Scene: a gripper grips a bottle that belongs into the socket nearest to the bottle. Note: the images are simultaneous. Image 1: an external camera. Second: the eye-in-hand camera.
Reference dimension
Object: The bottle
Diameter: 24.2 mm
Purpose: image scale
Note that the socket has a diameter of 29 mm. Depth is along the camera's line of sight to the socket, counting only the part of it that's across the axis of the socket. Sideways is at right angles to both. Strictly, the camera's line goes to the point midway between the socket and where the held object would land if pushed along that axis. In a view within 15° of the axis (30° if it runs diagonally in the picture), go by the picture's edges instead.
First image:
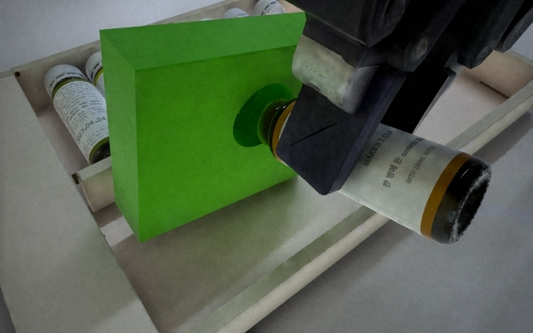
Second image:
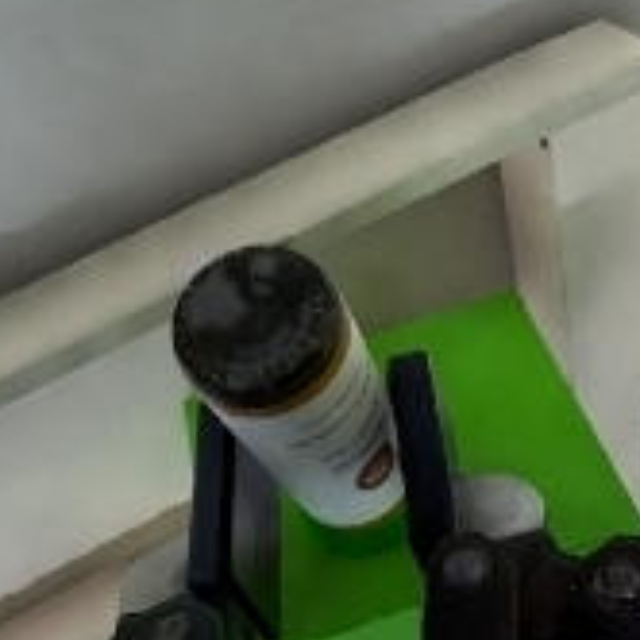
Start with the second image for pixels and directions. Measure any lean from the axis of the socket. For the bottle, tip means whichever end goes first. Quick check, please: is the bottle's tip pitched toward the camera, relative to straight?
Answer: No
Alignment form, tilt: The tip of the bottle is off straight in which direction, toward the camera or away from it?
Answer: The tip is off straight by 16° away from the camera.
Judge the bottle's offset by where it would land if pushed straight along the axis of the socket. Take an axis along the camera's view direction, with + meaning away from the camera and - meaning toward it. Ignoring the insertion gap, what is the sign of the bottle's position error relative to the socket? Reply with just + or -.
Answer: -
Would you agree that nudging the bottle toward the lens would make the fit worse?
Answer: Yes
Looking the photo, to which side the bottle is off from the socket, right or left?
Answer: Right
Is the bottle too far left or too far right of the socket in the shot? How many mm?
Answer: Right, 1.0 mm
